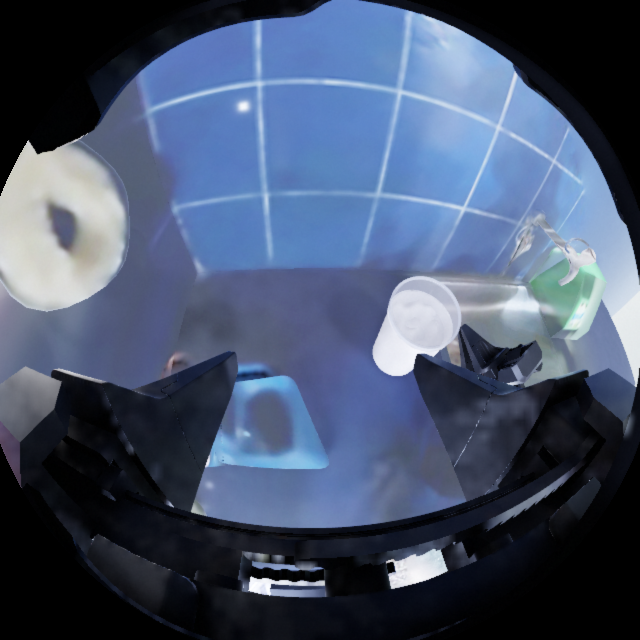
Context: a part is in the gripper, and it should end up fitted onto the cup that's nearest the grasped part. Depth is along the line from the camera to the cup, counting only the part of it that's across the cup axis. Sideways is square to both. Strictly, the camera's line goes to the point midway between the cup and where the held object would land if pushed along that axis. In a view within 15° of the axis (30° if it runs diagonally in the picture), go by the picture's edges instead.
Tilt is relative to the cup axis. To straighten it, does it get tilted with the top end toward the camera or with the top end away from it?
Top away
